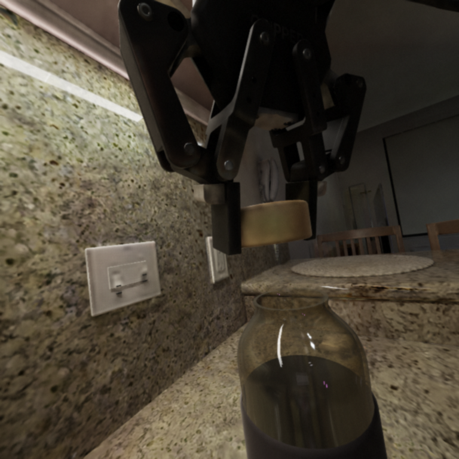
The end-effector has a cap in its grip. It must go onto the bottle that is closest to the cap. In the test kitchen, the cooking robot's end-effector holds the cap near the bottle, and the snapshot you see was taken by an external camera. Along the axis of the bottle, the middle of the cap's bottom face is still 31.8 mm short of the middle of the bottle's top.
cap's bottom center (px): [268, 242]
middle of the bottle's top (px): [288, 297]
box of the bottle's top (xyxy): [252, 287, 328, 310]
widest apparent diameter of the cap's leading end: 85 px
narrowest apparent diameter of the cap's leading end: 5 px
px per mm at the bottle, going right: 1.8
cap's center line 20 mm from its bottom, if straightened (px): [263, 210]
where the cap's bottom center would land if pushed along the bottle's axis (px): [276, 295]
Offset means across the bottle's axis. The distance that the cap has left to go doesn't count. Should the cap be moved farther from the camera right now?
No
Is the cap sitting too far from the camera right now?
Yes
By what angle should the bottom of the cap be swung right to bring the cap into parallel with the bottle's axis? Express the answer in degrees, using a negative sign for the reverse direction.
0.5
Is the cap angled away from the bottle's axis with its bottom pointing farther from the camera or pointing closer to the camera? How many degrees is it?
farther, 1.5°
